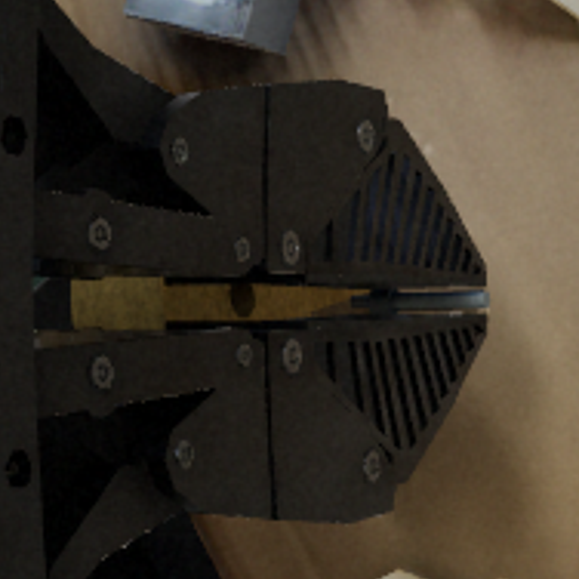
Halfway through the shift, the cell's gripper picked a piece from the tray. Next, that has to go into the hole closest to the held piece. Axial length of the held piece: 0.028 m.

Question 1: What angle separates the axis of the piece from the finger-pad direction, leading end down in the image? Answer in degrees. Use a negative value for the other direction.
-1

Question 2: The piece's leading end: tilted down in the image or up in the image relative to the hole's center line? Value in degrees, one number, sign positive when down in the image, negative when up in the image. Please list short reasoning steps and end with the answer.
Leading end at [353, 301]
20 mm back along its center line: [446, 301]
If it were straight, that would be at [445, 289]
The difference has a component of 11.8 px down in the image
At about 5.41 px/mm, that's 11.8 / 5.41 = 2.2 mm
Its tail end leans asin(2.2 / 20) = 6° that way, so its leading end points up in the image
=> -6
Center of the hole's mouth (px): [242, 296]
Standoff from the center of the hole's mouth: 25.1 mm
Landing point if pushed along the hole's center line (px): [248, 315]
